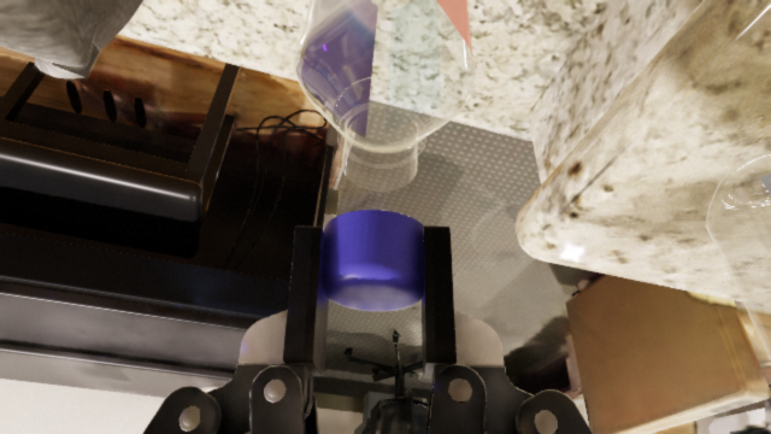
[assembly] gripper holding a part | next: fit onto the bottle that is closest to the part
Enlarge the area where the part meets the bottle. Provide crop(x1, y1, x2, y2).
crop(230, 90, 490, 350)
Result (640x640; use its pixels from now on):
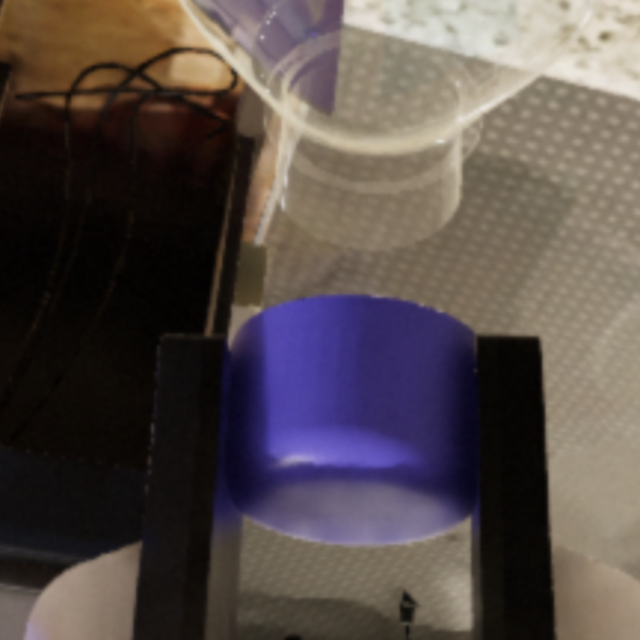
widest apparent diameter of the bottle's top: 186 px
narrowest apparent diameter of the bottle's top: 125 px
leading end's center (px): [360, 355]
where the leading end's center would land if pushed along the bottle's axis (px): [370, 182]

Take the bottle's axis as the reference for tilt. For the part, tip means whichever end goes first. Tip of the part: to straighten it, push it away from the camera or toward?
Away

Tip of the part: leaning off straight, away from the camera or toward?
Toward

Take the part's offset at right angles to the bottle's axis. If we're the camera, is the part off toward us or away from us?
toward us

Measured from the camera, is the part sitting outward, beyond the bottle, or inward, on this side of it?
Inward
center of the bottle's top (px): [367, 191]
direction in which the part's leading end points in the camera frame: [0.04, -0.88, 0.48]
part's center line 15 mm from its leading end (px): [353, 472]
